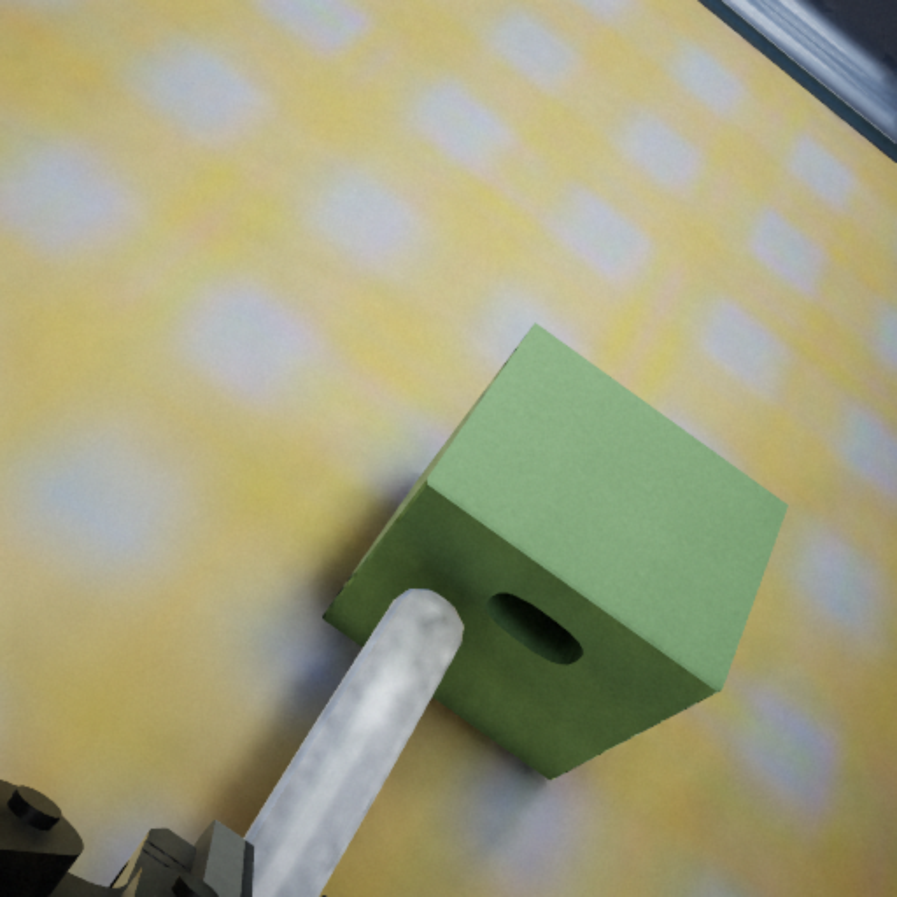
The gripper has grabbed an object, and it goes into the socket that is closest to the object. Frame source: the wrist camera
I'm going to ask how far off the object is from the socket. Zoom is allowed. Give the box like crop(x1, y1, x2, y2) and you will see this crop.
crop(160, 397, 660, 897)
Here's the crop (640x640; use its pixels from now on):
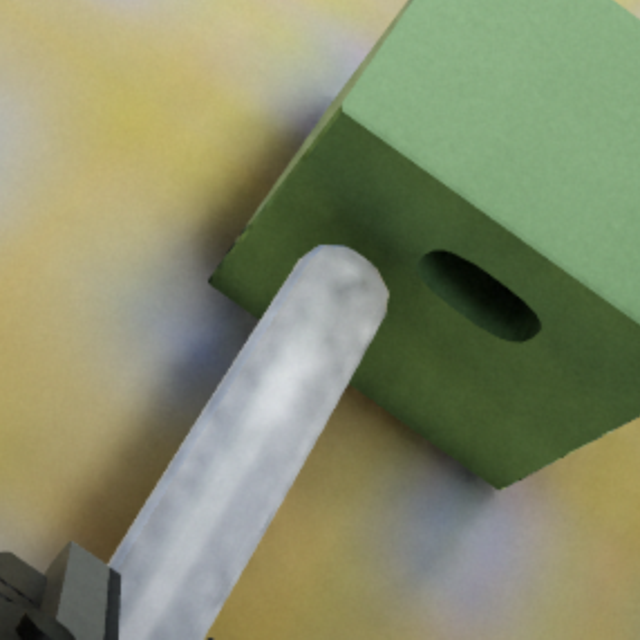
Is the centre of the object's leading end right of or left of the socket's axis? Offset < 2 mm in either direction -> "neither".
left
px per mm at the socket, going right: 7.3
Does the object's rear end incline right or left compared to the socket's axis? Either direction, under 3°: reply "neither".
neither
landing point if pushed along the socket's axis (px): x=371, y=241
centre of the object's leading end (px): x=360, y=258
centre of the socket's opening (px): x=478, y=297
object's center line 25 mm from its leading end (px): x=269, y=401
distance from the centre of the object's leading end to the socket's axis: 17 mm
